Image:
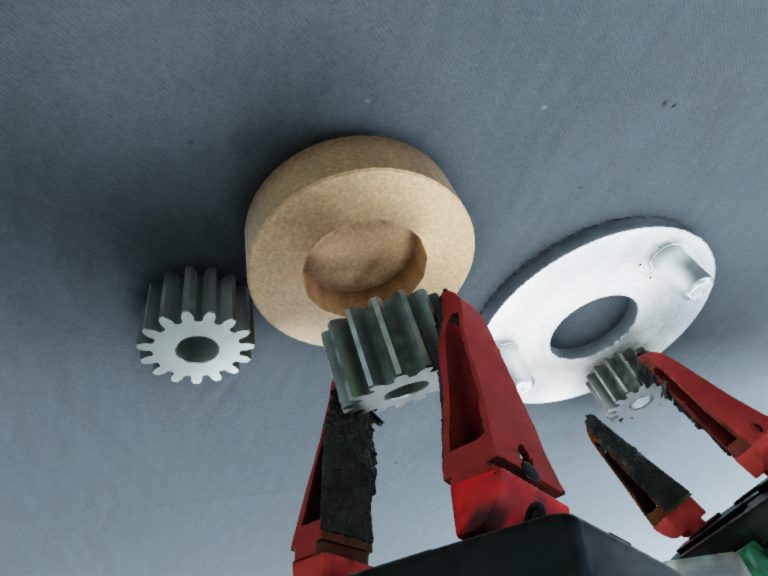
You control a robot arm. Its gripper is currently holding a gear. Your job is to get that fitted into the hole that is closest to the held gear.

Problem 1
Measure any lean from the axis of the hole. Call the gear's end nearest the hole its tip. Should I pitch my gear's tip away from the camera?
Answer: Yes.
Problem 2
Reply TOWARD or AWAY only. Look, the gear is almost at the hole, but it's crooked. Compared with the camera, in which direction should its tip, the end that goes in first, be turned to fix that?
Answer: AWAY
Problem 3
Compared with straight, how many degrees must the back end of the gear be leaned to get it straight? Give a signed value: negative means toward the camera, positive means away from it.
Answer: -21°
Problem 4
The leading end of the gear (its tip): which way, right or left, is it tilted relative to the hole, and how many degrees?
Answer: Left, 2°
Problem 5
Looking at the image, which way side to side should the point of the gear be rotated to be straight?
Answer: Right
